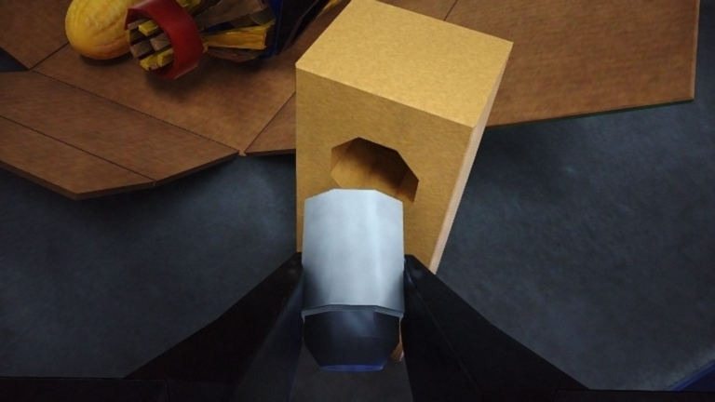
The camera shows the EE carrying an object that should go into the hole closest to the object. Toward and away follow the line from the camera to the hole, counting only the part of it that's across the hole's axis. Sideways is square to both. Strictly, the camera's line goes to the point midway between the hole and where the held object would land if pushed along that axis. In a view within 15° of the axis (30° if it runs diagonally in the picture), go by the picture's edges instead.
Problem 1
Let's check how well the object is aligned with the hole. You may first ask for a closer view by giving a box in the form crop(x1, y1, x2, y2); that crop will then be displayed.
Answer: crop(110, 12, 500, 402)
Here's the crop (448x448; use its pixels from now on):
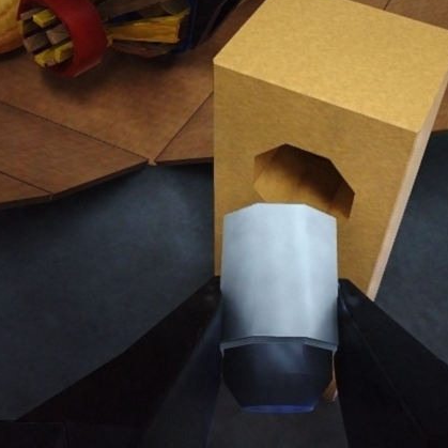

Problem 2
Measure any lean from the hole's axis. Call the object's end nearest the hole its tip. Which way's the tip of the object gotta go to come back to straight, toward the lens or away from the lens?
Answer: Away

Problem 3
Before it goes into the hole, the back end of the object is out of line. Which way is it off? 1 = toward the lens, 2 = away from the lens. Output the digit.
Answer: 2

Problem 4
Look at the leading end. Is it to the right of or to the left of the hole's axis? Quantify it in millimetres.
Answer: Left, 0.4 mm

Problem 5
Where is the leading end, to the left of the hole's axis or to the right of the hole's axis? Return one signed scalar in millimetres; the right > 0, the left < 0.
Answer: -0.4

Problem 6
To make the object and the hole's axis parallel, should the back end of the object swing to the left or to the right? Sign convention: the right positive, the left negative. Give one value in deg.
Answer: -27

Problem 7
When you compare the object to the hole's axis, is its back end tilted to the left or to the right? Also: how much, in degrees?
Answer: Right, 27°
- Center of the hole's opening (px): (301, 189)
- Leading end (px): (279, 223)
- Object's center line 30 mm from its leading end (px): (277, 371)
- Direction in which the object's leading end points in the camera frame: [0.01, -0.92, 0.38]
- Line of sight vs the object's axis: 68°
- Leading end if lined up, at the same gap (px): (281, 224)
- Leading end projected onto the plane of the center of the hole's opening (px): (300, 188)
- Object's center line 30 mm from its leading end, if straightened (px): (211, 339)
